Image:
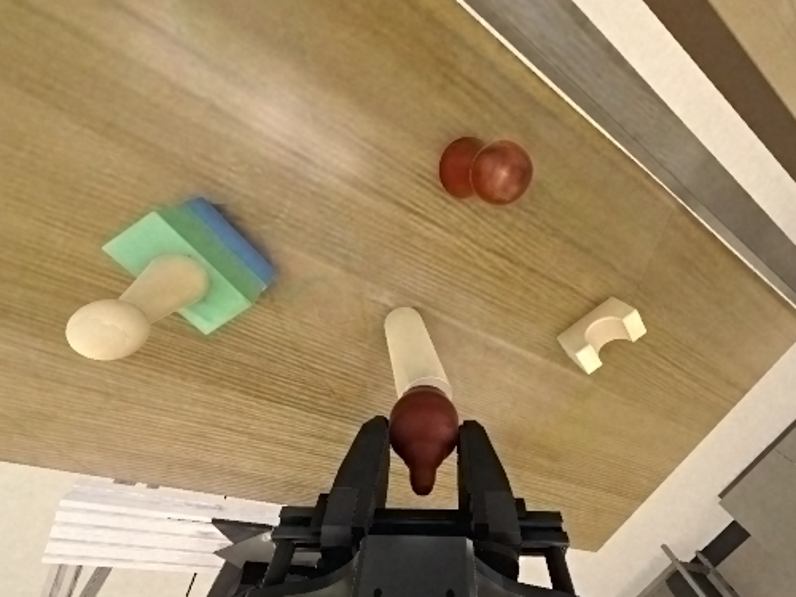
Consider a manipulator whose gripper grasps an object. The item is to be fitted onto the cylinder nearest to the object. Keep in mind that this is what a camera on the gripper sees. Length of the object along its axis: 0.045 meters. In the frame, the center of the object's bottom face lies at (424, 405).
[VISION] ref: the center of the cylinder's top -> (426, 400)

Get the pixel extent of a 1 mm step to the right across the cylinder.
1.9
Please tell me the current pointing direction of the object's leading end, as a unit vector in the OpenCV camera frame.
[0.00, -0.39, 0.92]
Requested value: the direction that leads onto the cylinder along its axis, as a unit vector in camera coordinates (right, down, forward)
[-0.22, -0.39, 0.90]
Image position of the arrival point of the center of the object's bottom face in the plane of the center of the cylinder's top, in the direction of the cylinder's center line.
(419, 389)
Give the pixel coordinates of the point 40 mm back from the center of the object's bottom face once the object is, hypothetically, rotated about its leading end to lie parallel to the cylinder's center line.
(445, 476)
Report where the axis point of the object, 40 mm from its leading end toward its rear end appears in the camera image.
(422, 478)
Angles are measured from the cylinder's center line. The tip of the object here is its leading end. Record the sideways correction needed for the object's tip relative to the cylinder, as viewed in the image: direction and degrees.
Left, 12°
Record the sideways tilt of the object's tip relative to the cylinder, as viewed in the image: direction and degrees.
Right, 12°
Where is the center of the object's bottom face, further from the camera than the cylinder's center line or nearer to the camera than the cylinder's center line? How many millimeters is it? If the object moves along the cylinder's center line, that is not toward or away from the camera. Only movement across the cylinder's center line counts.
Nearer, 8.5 mm
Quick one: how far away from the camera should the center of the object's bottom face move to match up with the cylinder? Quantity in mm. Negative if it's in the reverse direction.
8.5
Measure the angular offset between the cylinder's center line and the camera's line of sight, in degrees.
42°
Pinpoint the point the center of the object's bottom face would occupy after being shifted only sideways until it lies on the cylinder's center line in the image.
(431, 416)
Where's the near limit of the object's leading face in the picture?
(418, 384)
